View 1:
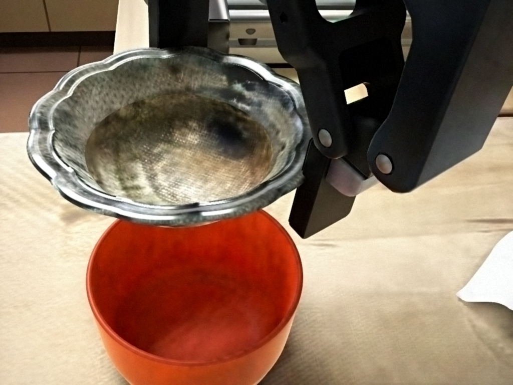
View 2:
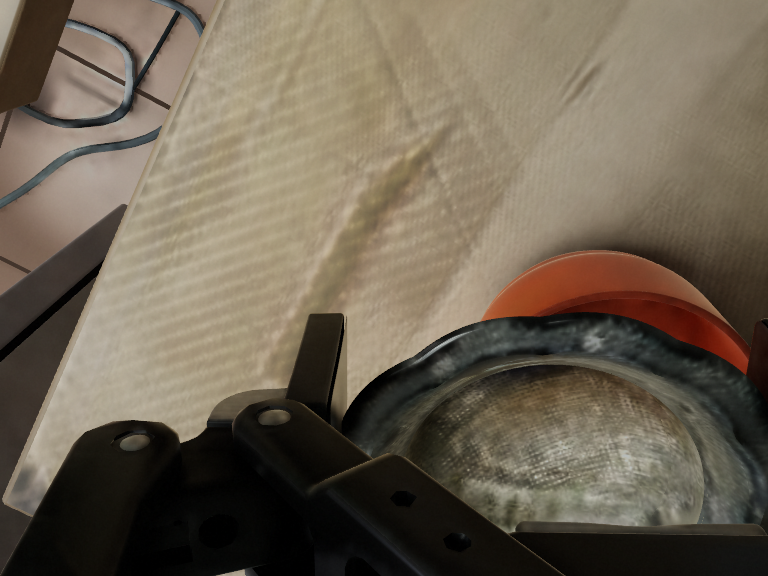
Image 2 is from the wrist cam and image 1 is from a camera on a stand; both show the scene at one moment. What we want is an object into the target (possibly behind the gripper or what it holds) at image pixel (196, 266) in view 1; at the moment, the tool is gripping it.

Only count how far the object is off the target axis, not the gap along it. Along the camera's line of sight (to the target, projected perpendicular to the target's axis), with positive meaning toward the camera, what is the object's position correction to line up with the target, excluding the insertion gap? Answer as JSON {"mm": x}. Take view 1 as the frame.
{"mm": 20.4}

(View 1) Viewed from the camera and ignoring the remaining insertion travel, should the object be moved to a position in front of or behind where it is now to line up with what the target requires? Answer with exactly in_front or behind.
in_front

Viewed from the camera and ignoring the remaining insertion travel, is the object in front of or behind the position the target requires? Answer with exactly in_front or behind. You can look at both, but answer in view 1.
behind

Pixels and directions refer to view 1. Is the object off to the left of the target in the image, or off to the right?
It's off to the left.

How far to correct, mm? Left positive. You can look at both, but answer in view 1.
-5.0 mm
